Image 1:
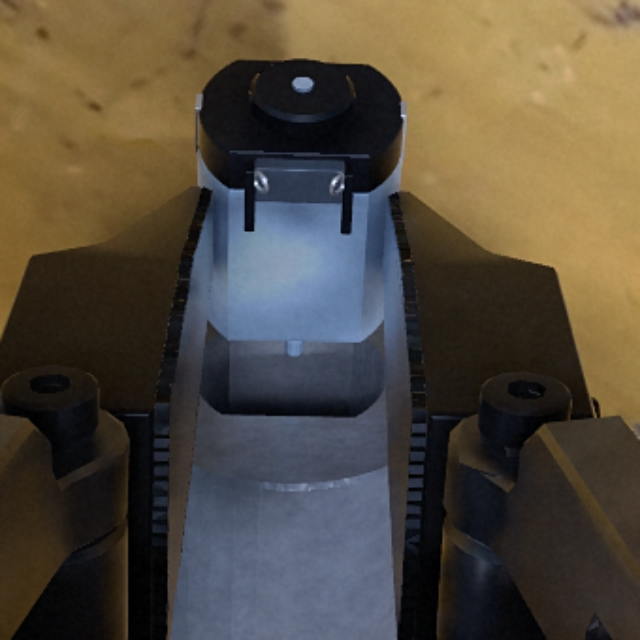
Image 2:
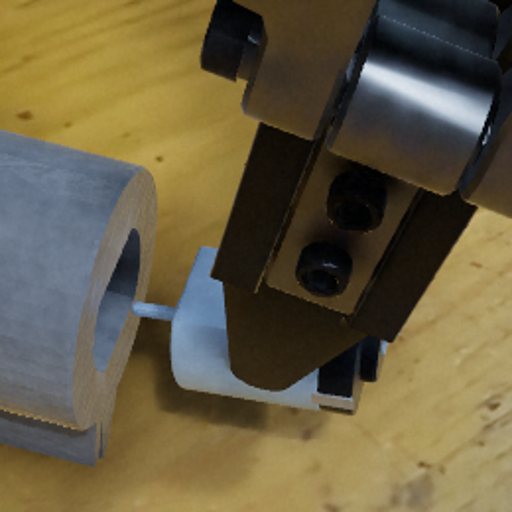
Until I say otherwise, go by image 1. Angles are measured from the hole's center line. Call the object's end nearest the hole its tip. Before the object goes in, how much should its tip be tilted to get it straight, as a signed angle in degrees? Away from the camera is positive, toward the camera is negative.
-9°

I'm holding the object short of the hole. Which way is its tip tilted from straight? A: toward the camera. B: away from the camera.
B
